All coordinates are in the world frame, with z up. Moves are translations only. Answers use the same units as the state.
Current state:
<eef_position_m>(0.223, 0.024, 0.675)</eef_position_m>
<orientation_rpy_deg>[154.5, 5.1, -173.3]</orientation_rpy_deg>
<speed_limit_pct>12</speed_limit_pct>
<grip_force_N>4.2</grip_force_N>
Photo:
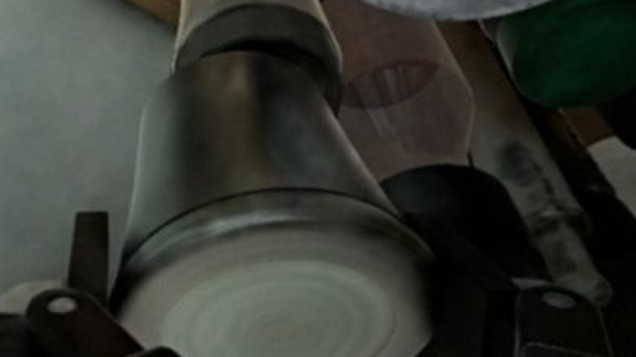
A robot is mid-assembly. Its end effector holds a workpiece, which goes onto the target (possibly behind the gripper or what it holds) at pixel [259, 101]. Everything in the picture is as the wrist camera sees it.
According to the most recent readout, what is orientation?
[154.5, 5.1, -173.3]
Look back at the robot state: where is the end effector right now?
(0.223, 0.024, 0.675)
